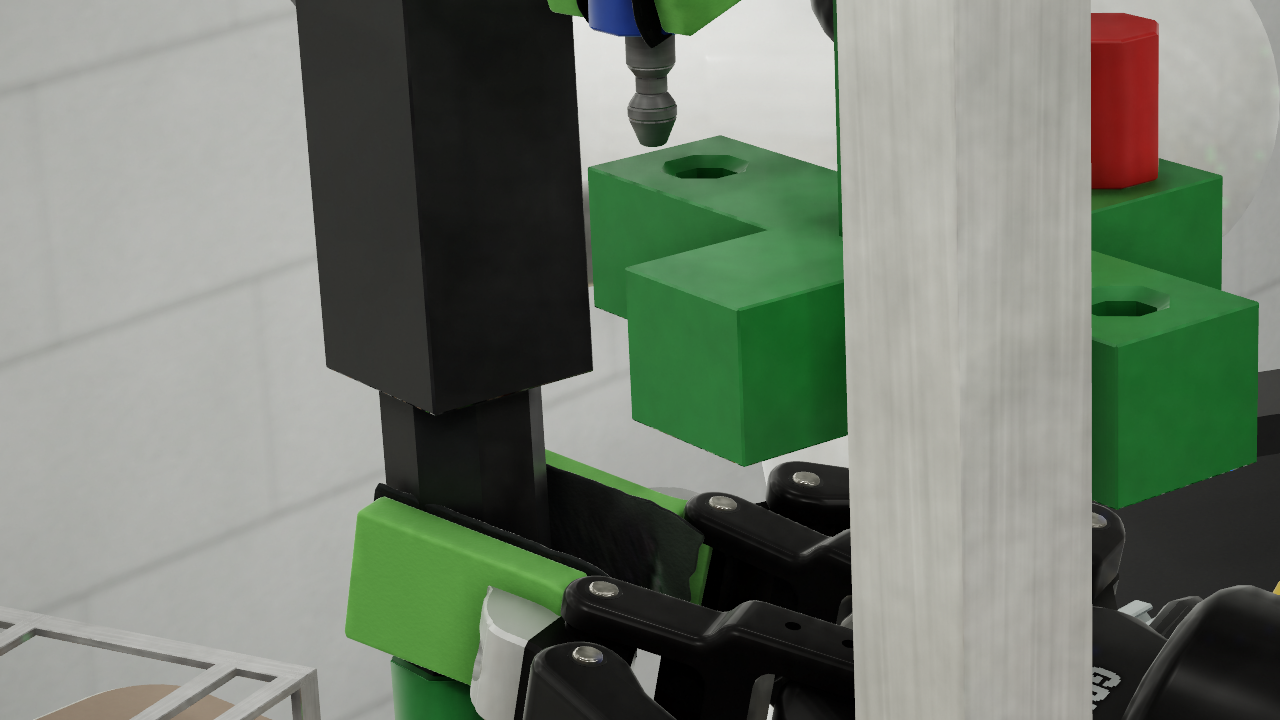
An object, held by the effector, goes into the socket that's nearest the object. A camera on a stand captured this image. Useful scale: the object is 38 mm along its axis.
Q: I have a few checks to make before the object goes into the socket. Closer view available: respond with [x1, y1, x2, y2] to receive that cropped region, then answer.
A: [510, 0, 790, 280]
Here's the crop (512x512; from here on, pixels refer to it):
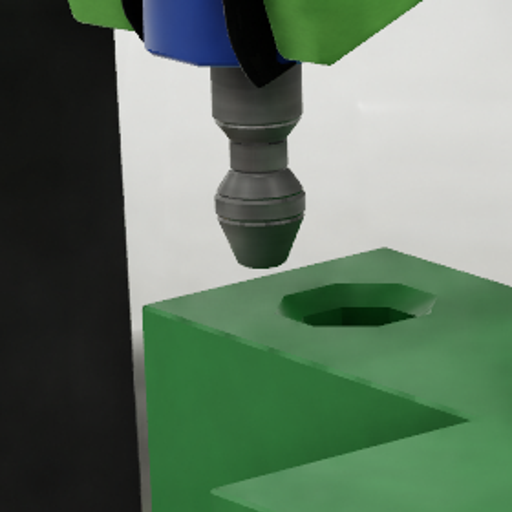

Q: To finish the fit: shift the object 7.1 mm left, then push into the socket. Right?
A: Not yet. That move goes the wrong way. Tilt the object's rear end 2 degrees closer to the camera, pivoting on its leading end. Move the object 7.1 mm right. Then slide it straight in.

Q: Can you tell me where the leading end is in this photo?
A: (262, 264)

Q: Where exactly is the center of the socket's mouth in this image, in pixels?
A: (356, 304)

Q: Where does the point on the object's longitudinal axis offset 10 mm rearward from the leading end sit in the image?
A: (258, 137)

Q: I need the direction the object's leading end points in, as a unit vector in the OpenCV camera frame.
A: [0.03, 0.96, 0.29]

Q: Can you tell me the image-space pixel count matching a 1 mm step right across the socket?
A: 13.0

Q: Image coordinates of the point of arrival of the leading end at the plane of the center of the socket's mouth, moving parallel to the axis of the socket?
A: (264, 306)

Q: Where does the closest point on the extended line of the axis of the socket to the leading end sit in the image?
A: (354, 262)

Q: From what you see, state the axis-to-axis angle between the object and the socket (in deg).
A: 2 degrees
